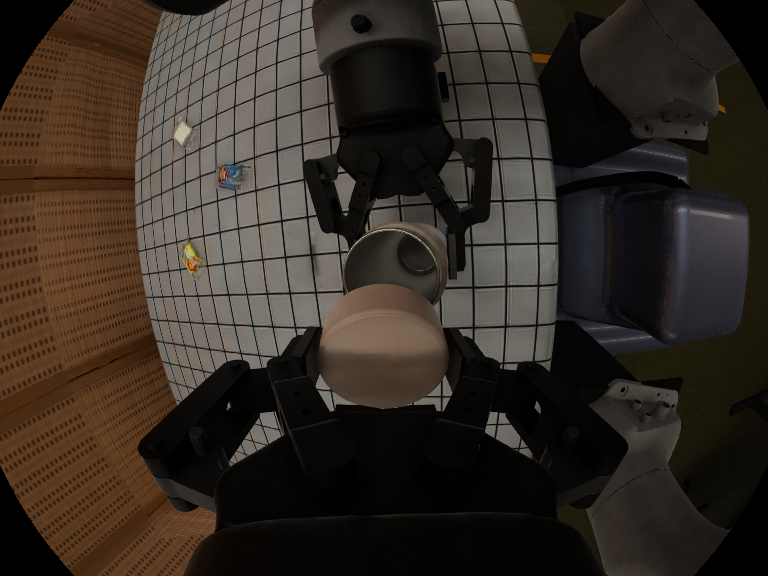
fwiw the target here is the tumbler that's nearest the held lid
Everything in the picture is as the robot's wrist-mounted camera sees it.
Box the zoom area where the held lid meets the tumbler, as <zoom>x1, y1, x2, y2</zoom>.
<zoom>180, 130, 530, 480</zoom>
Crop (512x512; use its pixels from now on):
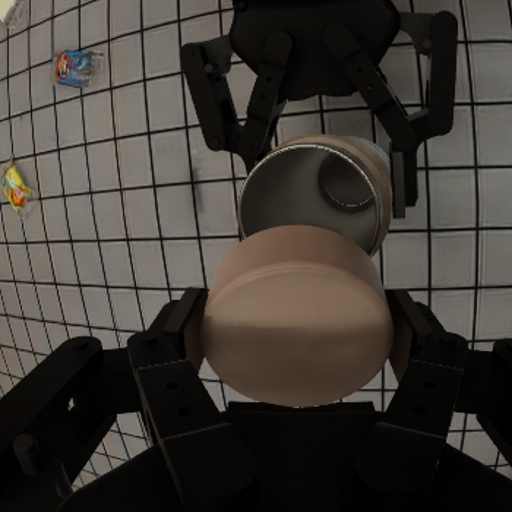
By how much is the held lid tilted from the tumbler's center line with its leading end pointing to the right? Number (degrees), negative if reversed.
-13
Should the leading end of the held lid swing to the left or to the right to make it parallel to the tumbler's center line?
right
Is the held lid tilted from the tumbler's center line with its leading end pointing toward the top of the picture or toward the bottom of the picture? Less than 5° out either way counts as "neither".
up
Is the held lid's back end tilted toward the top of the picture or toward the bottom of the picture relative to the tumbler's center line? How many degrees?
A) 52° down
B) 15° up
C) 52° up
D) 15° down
D
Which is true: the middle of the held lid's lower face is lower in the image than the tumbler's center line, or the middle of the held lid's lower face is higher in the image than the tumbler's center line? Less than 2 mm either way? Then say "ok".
lower
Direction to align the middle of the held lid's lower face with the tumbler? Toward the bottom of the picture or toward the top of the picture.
up
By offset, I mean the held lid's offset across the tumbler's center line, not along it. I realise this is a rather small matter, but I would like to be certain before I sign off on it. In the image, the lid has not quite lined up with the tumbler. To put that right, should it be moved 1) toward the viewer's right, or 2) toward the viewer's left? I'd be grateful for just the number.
1
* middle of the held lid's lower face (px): (296, 300)
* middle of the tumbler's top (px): (306, 217)
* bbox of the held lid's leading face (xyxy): [211, 224, 381, 361]
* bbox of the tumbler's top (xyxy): [236, 142, 381, 288]
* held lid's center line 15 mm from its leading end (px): (296, 327)
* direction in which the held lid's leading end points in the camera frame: [-0.01, -0.47, 0.89]
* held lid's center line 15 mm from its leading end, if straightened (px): (286, 316)
